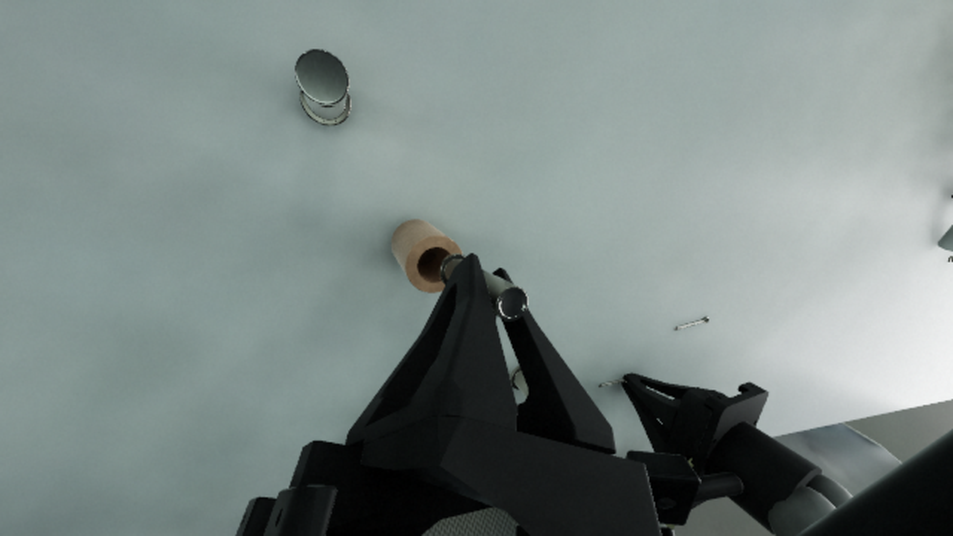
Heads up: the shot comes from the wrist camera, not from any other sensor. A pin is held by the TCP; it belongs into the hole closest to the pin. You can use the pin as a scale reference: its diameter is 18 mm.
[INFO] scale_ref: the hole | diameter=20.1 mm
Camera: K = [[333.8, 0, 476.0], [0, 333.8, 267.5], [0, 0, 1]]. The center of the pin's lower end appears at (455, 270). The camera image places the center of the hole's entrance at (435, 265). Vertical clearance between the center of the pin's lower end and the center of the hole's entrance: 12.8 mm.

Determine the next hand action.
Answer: Tilt the pin's tail end 7° toward the bottom of the picture, pivoting on its leading end. Shift the pin 7 mm left. Then push it straight in.
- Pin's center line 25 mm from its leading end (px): (473, 280)
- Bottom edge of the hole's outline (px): (436, 282)
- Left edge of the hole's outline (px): (417, 267)
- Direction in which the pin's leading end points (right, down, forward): [-0.38, -0.18, 0.91]
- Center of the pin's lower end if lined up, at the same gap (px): (442, 272)
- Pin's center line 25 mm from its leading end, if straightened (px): (472, 287)
